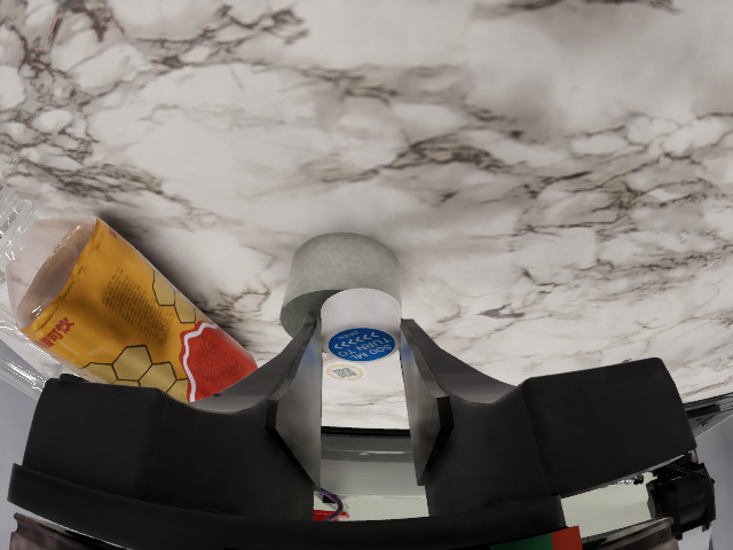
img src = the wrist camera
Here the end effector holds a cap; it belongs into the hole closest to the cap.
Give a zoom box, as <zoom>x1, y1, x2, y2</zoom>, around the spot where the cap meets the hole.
<zoom>260, 190, 490, 420</zoom>
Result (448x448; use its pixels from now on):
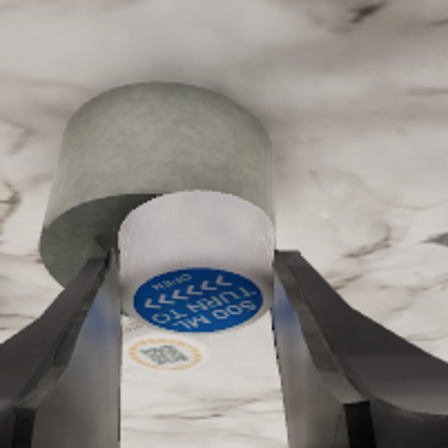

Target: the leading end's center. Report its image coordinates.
(196, 238)

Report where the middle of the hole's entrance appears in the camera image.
(156, 266)

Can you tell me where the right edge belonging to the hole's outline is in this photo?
(229, 272)

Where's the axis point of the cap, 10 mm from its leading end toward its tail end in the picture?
(197, 280)

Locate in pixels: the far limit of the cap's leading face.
(191, 279)

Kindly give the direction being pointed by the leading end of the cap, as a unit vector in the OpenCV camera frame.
[-0.03, -0.76, 0.65]

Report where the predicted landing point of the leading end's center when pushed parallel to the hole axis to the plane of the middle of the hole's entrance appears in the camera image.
(197, 229)

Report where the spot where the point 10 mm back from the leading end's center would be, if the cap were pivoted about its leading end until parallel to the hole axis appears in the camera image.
(193, 280)

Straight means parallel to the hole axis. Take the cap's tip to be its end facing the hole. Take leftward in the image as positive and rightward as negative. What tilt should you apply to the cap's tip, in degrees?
-4°

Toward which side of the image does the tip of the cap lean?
Left

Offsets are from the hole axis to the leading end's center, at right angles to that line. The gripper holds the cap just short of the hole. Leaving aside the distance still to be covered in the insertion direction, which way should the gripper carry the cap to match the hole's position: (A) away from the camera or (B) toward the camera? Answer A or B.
A

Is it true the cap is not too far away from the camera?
Yes
